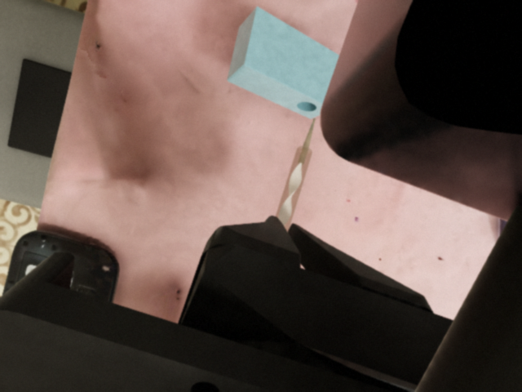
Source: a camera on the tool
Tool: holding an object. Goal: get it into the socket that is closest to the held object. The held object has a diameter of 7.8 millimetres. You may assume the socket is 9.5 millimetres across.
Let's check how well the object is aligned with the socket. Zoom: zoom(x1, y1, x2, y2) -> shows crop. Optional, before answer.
zoom(270, 70, 380, 180)
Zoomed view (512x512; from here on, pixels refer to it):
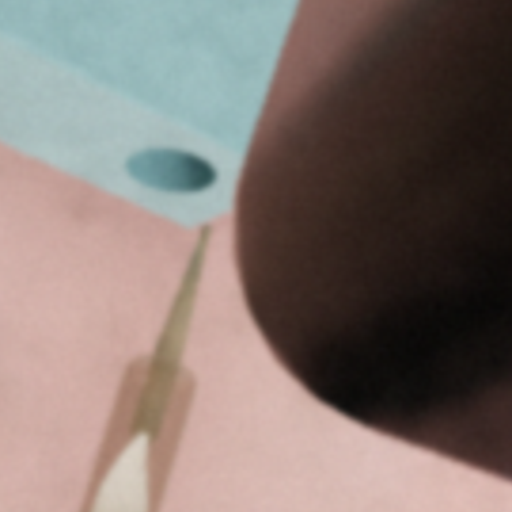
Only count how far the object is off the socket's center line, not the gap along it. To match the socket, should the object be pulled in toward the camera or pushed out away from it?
Pulled in
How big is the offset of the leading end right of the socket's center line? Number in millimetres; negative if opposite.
4.8
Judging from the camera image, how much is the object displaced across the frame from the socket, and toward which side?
4.8 mm toward the right
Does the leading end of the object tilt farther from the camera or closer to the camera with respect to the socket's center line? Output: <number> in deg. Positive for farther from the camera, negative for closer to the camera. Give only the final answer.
4
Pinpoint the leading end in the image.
(207, 226)
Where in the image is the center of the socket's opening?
(170, 171)
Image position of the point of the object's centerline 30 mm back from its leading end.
(126, 488)
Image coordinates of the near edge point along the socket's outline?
(173, 149)
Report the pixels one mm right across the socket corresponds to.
9.6
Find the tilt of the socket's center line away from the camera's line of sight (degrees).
64 degrees
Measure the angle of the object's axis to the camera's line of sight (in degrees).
62 degrees
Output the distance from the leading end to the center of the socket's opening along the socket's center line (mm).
4.2 mm
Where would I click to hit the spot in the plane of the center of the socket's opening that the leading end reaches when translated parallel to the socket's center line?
(214, 189)
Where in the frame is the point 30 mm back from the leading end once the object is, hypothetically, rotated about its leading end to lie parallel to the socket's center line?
(161, 501)
